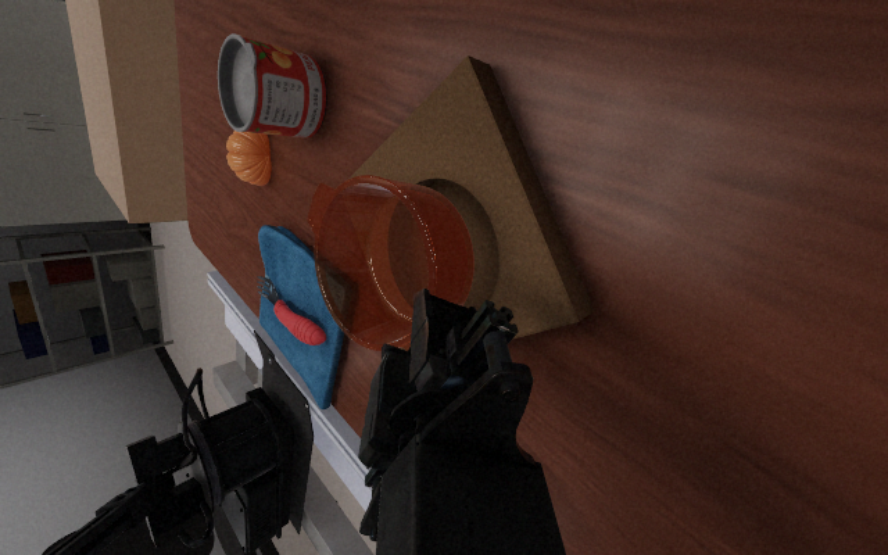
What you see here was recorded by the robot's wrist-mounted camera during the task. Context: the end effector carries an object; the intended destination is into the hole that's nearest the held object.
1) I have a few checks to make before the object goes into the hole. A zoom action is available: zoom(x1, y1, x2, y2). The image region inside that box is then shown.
zoom(290, 150, 540, 400)
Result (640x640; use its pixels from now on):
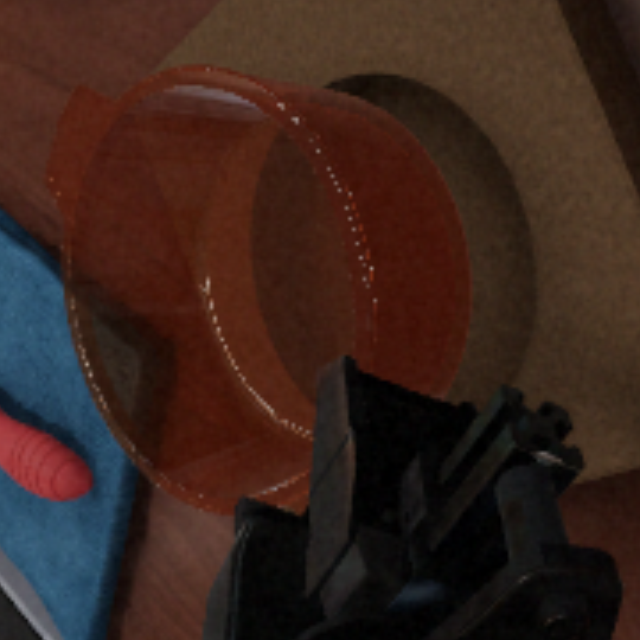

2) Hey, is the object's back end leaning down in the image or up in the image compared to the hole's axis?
up

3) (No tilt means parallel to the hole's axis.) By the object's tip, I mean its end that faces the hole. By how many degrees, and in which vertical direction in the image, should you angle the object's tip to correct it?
2° up

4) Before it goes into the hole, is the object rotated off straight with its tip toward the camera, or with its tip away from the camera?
It's rotated with its tip away from the camera.

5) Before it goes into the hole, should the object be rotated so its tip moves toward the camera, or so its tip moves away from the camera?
It should be rotated so its tip moves toward the camera.

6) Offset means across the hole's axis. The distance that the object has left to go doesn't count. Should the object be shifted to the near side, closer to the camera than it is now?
Yes

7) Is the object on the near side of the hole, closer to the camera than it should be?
No

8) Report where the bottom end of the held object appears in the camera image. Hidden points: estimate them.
(323, 277)

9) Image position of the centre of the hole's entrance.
(375, 269)

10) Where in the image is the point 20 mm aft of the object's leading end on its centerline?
(259, 287)

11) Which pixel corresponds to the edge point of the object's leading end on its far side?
(206, 301)

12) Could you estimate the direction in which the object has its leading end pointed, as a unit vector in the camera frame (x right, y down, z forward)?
[0.60, -0.14, 0.78]

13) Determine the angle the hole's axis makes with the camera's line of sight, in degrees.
43

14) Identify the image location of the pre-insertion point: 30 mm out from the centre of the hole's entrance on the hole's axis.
(277, 289)

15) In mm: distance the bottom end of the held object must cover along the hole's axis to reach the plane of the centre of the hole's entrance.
11 mm

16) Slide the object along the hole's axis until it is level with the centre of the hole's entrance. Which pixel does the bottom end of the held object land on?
(358, 270)

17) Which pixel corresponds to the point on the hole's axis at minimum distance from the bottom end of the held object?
(340, 276)

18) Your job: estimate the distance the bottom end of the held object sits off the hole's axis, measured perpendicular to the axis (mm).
5

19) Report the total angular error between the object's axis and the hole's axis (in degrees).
5
